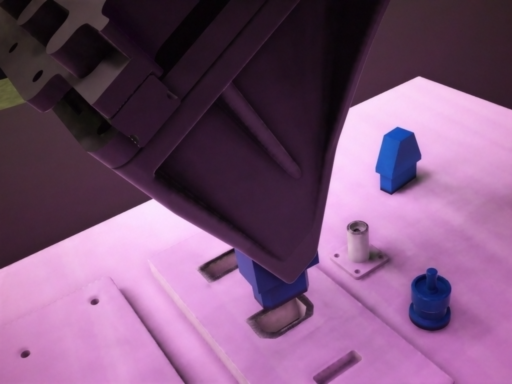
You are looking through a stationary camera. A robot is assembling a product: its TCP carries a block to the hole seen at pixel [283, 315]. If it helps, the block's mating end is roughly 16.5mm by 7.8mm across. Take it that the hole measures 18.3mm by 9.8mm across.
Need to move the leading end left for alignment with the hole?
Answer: yes
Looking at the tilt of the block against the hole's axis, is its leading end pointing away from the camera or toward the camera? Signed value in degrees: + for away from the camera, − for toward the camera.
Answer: -1
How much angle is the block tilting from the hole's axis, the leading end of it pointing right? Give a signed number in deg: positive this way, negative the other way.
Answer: 1
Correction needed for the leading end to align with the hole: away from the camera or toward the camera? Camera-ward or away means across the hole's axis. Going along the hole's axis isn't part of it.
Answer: away
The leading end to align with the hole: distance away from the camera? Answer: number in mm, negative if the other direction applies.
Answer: 13
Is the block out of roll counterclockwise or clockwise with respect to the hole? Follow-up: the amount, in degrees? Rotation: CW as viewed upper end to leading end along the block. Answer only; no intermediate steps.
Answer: clockwise, 4°
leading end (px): (283, 293)
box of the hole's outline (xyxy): [255, 297, 306, 332]
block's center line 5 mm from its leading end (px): (281, 281)
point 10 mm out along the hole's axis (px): (280, 295)
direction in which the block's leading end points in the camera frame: [0.15, 0.82, 0.56]
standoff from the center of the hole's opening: 23 mm
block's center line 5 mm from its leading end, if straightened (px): (281, 281)
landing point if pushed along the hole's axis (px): (290, 343)
